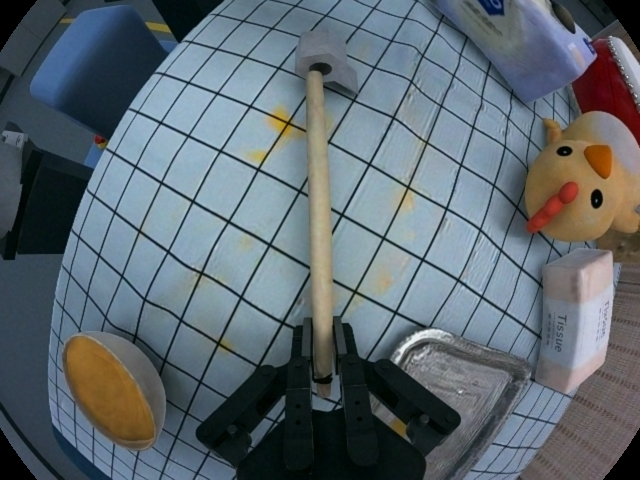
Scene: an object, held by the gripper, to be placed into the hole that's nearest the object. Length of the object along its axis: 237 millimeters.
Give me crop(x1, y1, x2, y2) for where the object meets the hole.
crop(240, 20, 340, 120)
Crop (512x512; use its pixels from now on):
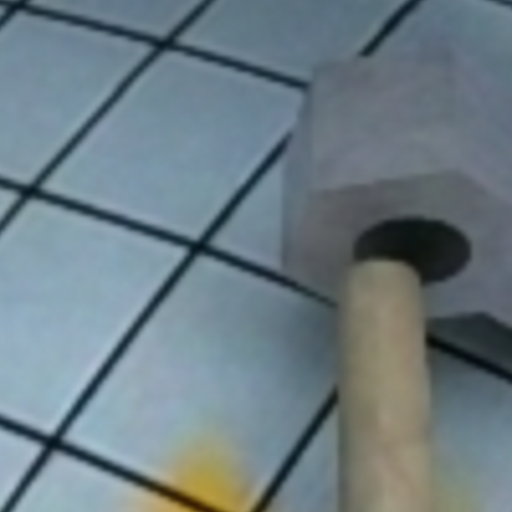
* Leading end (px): (379, 277)
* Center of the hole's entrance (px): (412, 253)
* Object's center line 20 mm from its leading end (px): (382, 384)
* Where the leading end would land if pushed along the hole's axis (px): (379, 259)
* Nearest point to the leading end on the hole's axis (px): (412, 271)
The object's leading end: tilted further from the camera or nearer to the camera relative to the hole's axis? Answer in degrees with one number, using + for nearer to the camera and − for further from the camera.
1.1
